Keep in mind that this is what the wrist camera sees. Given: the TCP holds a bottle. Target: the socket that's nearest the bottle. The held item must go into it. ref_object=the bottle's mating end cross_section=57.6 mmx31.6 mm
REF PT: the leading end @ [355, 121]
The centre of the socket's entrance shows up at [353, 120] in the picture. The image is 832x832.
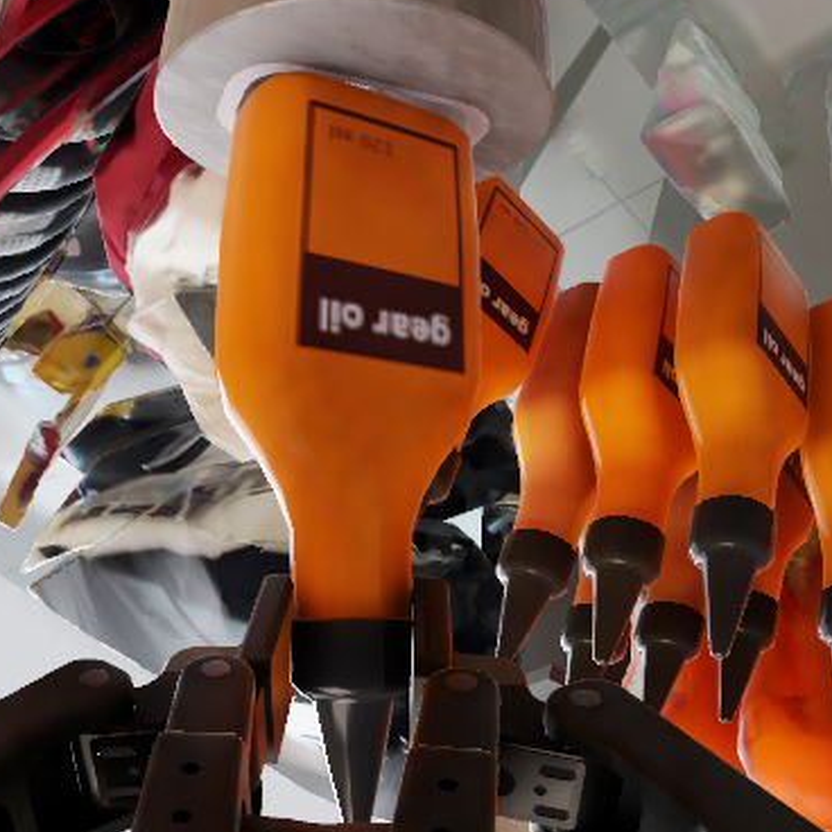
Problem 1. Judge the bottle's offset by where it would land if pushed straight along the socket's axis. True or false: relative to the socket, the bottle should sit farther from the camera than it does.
True
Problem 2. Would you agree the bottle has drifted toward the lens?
Yes
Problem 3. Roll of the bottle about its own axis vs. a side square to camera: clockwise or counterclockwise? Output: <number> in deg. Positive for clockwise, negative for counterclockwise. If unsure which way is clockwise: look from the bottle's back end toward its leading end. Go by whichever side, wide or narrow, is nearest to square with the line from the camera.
27
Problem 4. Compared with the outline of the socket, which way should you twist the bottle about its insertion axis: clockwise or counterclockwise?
Twist it counterclockwise.
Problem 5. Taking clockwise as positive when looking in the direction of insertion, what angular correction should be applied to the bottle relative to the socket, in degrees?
-7°
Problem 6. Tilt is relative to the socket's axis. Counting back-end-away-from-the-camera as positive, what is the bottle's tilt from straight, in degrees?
-5 degrees
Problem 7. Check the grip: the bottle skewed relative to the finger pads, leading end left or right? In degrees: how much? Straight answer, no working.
3° left
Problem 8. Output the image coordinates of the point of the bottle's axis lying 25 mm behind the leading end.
[352, 210]
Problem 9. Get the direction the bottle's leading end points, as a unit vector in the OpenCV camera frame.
[-0.02, -0.97, 0.23]
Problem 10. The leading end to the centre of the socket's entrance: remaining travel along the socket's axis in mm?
4.2 mm
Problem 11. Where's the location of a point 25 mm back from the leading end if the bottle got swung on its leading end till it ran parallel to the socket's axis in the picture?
[351, 214]
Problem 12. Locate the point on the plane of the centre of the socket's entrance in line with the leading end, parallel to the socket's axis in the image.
[355, 107]
